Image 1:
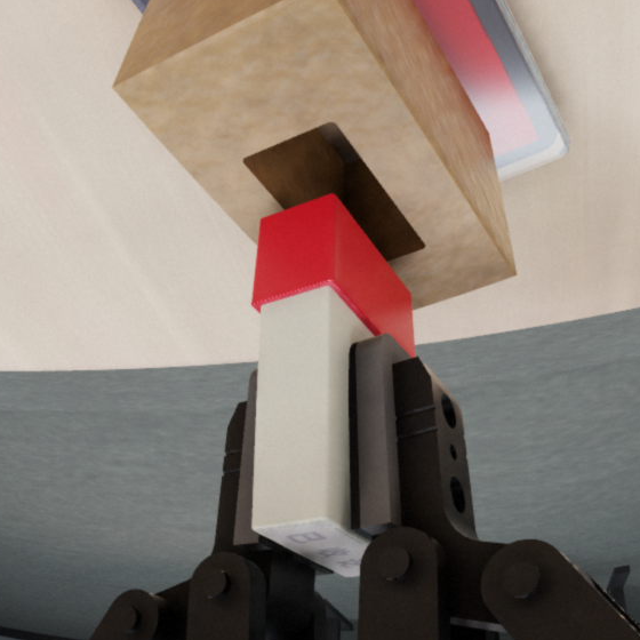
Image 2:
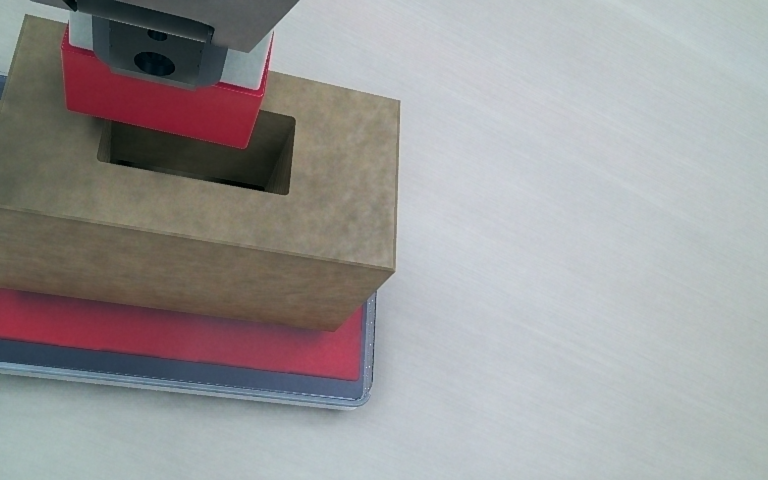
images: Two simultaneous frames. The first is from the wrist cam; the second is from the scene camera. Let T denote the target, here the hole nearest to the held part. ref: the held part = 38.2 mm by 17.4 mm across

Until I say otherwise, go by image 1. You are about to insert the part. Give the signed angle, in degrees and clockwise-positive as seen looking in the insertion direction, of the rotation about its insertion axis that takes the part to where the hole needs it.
-2°
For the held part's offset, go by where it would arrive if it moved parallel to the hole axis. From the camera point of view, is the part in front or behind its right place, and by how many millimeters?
Behind, 10 mm
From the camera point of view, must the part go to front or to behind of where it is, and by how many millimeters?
To front, 10 mm
